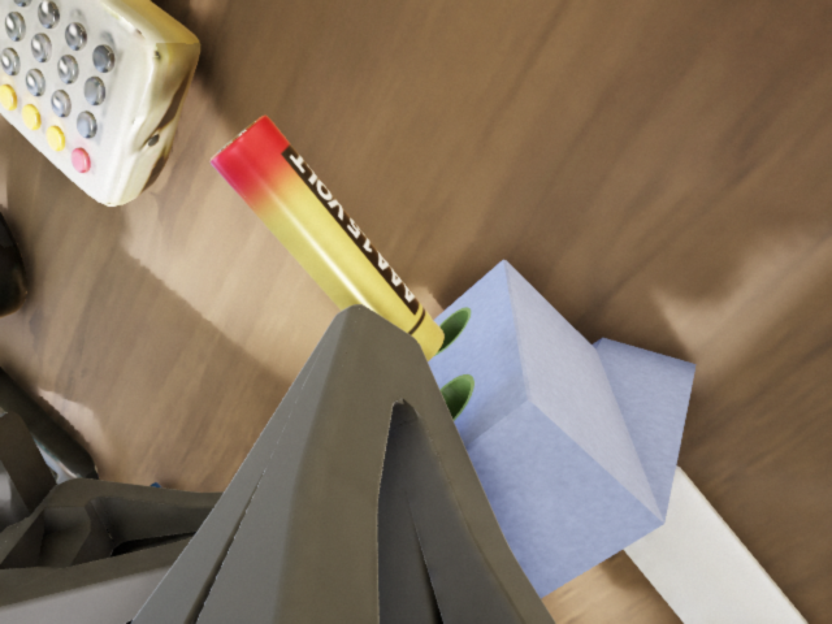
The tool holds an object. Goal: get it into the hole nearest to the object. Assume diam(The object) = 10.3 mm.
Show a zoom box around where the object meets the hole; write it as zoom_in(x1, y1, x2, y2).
zoom_in(200, 180, 530, 510)
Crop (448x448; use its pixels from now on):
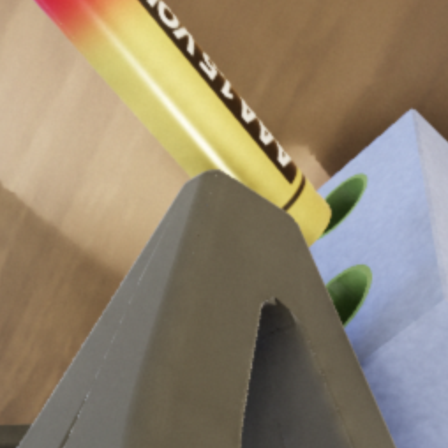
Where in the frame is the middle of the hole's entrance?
(332, 307)
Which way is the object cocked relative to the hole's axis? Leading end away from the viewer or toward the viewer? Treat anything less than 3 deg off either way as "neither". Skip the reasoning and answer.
away
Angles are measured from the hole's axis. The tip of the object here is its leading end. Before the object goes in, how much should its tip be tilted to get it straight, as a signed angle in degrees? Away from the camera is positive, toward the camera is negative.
-8°
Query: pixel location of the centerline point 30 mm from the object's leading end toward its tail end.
(141, 49)
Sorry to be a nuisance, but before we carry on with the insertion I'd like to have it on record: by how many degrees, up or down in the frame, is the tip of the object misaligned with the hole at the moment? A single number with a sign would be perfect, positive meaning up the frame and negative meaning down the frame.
-7°
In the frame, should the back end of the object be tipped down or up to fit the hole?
down
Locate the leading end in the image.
(302, 239)
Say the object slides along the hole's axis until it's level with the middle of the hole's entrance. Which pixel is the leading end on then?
(349, 281)
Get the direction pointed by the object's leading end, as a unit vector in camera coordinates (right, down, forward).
[0.59, 0.71, 0.39]
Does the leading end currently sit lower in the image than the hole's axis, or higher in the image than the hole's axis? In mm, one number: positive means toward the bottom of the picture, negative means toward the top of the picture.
-3.7
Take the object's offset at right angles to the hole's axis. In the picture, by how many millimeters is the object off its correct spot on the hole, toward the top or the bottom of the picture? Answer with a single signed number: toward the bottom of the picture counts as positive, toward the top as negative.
-3.7 mm
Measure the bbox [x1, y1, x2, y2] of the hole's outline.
[299, 269, 367, 345]
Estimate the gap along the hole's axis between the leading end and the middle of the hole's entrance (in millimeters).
8.3 mm
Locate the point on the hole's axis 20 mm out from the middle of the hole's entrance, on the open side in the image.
(212, 202)
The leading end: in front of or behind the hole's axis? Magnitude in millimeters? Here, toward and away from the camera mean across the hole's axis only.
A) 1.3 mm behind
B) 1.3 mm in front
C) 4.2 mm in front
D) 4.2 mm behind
A
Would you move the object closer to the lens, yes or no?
Yes
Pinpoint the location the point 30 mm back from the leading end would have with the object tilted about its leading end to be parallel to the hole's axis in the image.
(112, 71)
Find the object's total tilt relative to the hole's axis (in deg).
10 deg
